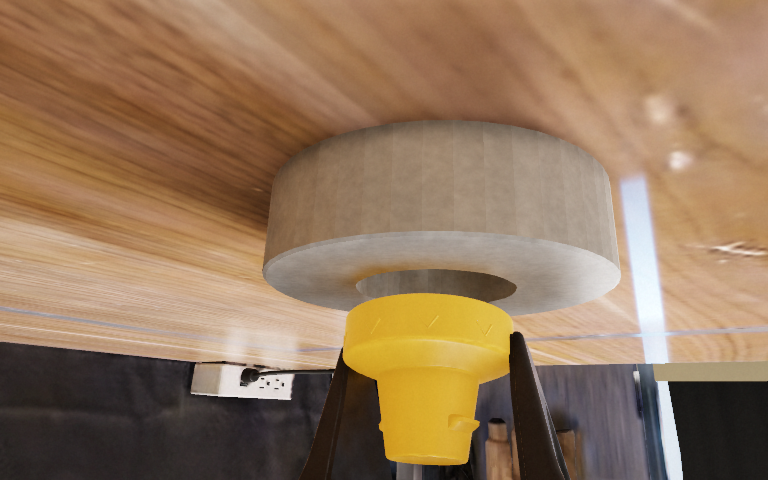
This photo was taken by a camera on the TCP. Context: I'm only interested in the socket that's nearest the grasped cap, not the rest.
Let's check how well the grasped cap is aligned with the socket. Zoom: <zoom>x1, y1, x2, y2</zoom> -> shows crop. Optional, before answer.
<zoom>220, 120, 580, 480</zoom>
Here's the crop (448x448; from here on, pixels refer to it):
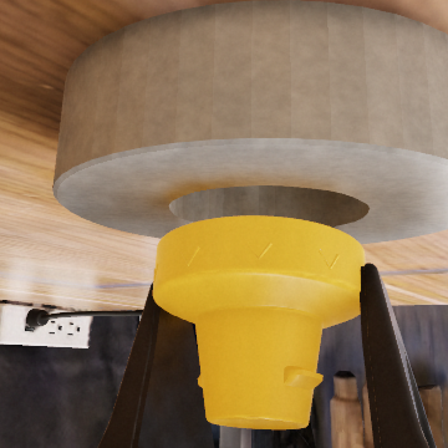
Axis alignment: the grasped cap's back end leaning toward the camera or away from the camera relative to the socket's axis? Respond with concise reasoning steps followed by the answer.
If it were straight, the grasped cap would be seen about 81° from end-on
It's seen about 71° from end-on
Its back end leans 81 - 71 = 10° toward the camera, so its leading end points away from the camera
Final answer: Toward
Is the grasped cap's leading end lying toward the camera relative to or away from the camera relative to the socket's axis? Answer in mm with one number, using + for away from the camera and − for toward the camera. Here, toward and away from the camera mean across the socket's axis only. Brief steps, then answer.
Leading end at (259, 255), socket at (267, 211)
Gap along the axis ≈ 11.4 mm
Pushed straight in, it lands at (259, 199)
Its miss has a component of 12.3 px toward the camera
Scale that way ≈ 1.12 px/mm
Offset = 12.3 / 1.12 = 11.0 mm
Final answer: -11.0
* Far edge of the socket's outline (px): (266, 231)
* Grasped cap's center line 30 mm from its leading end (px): (257, 420)
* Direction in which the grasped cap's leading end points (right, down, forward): [0.06, -0.87, 0.48]
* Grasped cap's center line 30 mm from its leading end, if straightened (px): (258, 420)
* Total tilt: 10°
